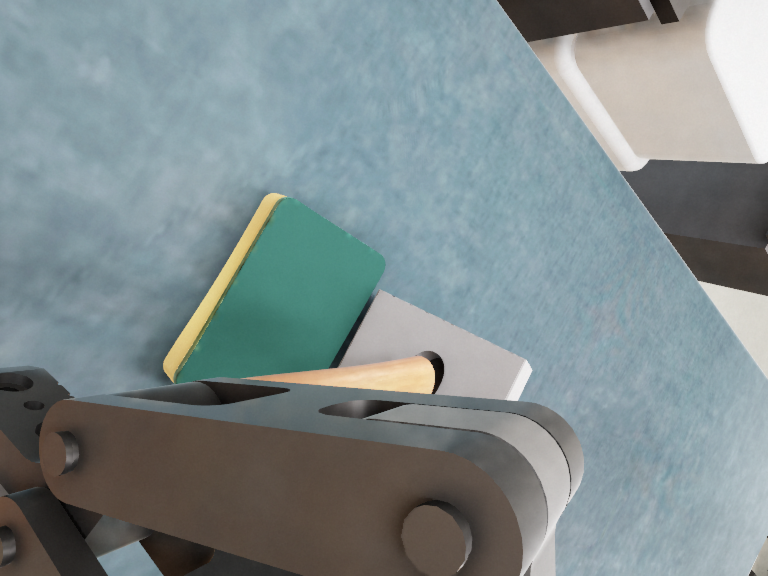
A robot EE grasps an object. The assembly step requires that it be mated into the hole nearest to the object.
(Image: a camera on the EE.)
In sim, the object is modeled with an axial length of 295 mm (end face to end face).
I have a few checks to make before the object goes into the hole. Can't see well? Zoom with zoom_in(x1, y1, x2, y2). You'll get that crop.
zoom_in(360, 320, 490, 450)
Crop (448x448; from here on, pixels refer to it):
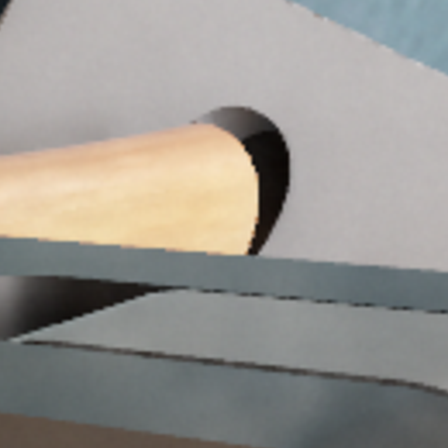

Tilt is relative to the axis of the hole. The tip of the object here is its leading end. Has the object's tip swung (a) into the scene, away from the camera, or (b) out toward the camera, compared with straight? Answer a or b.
b

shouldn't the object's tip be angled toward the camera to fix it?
no

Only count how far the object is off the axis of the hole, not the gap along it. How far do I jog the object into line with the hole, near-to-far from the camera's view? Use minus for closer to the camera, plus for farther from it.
+5 mm

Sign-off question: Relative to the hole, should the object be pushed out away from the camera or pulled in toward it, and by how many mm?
Out away from the camera, 5 mm

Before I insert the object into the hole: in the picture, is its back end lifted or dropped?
Dropped

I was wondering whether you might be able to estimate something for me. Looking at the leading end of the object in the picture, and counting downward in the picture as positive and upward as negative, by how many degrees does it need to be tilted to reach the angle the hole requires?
+15°
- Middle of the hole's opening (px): [213, 197]
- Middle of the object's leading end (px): [191, 220]
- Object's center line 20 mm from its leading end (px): [120, 236]
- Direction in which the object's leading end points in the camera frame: [0.51, 0.04, 0.86]
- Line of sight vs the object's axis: 28°
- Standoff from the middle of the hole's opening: 26 mm
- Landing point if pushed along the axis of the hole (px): [235, 236]
